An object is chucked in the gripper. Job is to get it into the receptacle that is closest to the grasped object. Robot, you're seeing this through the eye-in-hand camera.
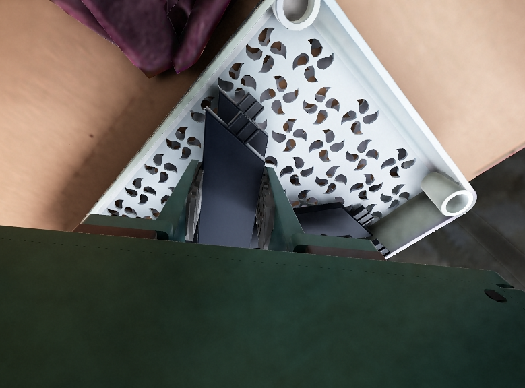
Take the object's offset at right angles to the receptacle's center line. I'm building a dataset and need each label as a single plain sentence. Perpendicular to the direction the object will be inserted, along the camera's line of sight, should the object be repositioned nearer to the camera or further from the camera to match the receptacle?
It should be repositioned nearer to the camera.
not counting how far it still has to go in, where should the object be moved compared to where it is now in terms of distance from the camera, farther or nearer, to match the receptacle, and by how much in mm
nearer, 1.6 mm
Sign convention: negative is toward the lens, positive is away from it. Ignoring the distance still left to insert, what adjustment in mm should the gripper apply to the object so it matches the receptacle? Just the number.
-1.6
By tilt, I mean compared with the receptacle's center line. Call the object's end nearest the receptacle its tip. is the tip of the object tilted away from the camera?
yes
